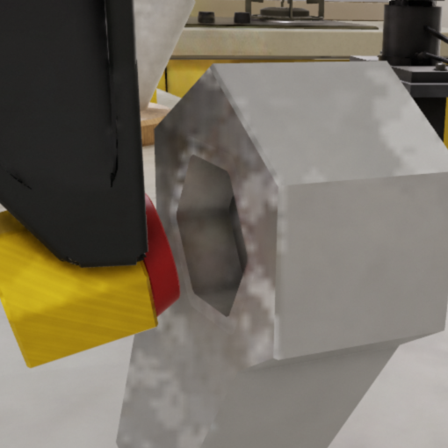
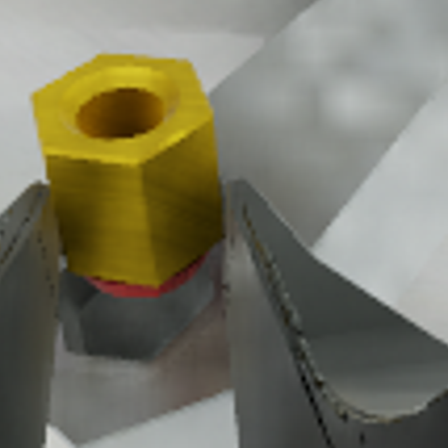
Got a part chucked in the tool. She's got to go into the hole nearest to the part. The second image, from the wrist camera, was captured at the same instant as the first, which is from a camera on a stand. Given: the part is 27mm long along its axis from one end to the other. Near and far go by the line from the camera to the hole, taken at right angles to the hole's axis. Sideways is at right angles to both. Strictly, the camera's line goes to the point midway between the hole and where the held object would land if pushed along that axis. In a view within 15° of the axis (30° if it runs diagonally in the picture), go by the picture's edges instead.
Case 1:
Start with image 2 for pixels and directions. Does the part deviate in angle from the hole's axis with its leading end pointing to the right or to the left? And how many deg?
left, 17°
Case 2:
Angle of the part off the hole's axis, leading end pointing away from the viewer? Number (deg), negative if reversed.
-3
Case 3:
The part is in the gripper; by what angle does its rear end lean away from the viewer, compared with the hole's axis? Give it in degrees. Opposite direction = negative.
3
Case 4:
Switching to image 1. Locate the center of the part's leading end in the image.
(161, 245)
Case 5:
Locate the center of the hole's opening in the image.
(209, 236)
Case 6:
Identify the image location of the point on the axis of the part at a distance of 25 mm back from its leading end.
(12, 291)
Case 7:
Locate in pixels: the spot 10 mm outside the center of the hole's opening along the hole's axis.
(152, 242)
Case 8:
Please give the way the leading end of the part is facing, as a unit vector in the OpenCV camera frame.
[0.91, -0.34, 0.23]
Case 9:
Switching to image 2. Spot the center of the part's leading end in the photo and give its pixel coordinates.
(142, 253)
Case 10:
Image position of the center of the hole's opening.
(130, 287)
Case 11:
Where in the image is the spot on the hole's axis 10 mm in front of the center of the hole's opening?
(105, 250)
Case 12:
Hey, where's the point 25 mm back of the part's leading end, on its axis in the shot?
(120, 114)
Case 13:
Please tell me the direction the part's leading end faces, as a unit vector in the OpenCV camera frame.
[0.09, 0.76, 0.64]
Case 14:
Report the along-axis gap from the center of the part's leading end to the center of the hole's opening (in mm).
6.8 mm
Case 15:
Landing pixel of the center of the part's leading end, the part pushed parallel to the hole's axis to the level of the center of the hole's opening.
(158, 278)
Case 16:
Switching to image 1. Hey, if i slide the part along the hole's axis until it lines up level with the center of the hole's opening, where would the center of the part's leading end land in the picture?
(199, 241)
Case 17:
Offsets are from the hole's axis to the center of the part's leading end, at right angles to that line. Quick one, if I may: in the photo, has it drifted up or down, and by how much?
Down, 0.6 mm
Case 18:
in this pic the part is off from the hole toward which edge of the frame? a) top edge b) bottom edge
b
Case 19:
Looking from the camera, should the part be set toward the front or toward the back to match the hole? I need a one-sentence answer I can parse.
It should be set toward the front.
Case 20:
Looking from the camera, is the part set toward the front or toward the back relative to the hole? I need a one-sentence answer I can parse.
It is set toward the back.
